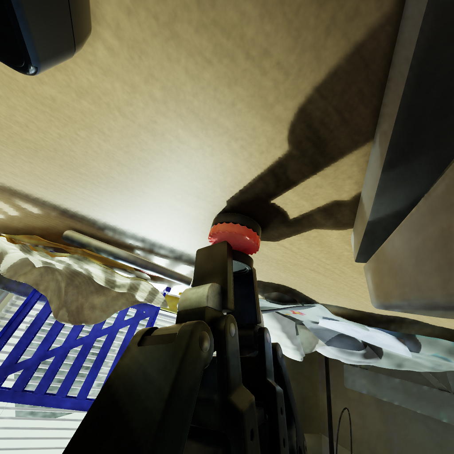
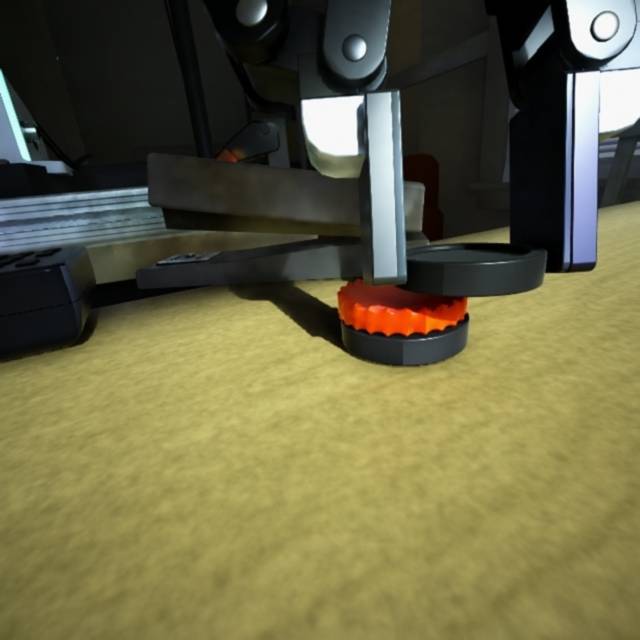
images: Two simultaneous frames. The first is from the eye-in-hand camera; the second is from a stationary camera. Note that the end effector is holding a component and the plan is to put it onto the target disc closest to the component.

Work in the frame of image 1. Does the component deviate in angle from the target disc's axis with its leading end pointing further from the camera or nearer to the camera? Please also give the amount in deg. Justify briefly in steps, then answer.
If it were straight, the component would be seen about 70° from end-on
It's seen about 69° from end-on
Its rear end leans 70 - 69 = 1° nearer to the camera, so its leading end points further from the camera
Final answer: 1° further

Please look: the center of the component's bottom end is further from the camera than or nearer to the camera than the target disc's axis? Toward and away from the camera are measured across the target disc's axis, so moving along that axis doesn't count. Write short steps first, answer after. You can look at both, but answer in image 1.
Image 1: leading end at (229, 258), target disc at (232, 245)
Image 2: leading end at (461, 280), target disc at (400, 287)
Let g be the gap along the axis, d the offset away from image 1's camera, and s the offset to the right in image 1
s ≈ 0.0 mm
In image 1 it looks 9.2 mm out along the axis: 0.91 g + 0.42 d = 9.2
In image 2 it looks 13.5 mm across the axis (right is positive): 0.91 d + 0.41 s = 13.5
Solving: g = 3.3 mm, d = 14.8 mm
Final answer: further

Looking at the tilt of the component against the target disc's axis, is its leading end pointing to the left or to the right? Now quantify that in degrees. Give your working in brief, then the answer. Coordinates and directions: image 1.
Leading end at (229, 258)
10 mm back along its center line: (227, 273)
If it were straight, that would be at (226, 272)
The difference has a component of 1.0 px to the right
At about 1.55 px/mm, that's 1.0 / 1.55 = 0.6 mm
Its rear end leans asin(0.6 / 10) = 3° that way, so its leading end points to the left
Final answer: 3° left
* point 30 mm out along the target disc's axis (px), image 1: (221, 296)
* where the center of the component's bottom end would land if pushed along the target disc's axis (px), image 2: (460, 294)
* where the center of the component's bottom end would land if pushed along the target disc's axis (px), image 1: (230, 254)
